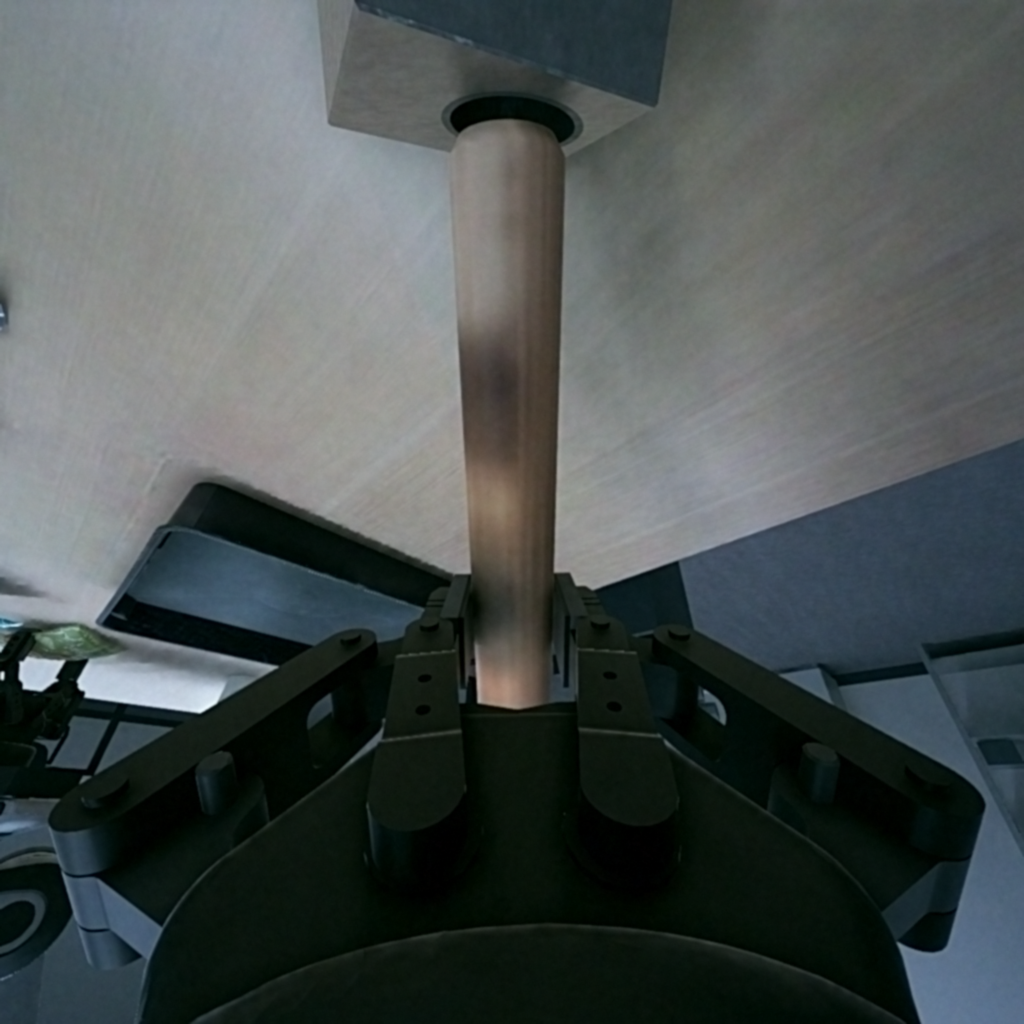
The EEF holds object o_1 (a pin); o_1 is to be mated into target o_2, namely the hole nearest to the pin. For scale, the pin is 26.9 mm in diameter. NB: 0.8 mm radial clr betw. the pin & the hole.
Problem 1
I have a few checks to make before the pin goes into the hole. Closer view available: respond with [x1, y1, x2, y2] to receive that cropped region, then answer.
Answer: [260, 0, 810, 550]
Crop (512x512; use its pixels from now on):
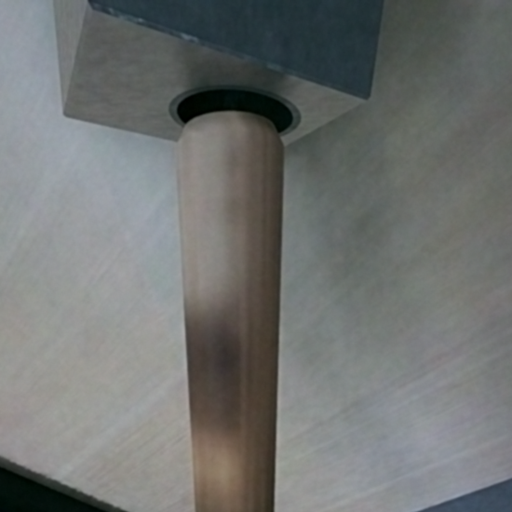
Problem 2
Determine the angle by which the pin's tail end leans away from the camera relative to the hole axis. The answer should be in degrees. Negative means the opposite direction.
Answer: 0
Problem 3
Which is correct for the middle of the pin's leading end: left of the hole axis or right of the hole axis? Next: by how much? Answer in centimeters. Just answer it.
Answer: 0.12 cm left
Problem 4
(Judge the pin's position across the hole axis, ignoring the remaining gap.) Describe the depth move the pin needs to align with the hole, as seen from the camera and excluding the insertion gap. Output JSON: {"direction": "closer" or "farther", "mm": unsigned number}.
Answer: {"direction": "farther", "mm": 2.8}
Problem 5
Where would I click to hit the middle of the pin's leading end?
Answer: (229, 130)
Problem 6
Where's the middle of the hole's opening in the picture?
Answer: (235, 117)
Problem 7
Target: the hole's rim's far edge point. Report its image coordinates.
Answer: (233, 139)
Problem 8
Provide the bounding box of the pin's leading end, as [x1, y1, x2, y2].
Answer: [180, 109, 278, 148]
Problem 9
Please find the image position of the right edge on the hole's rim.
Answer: (292, 121)
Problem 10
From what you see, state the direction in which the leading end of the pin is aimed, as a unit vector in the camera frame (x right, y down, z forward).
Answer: [-0.01, -0.92, -0.39]
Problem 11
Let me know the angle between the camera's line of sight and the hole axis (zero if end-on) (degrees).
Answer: 72
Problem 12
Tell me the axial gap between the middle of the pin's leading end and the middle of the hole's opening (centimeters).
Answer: 0.36
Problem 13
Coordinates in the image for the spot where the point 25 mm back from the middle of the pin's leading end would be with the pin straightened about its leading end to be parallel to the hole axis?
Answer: (225, 247)
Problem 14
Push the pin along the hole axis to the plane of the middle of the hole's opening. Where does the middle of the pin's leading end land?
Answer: (230, 112)
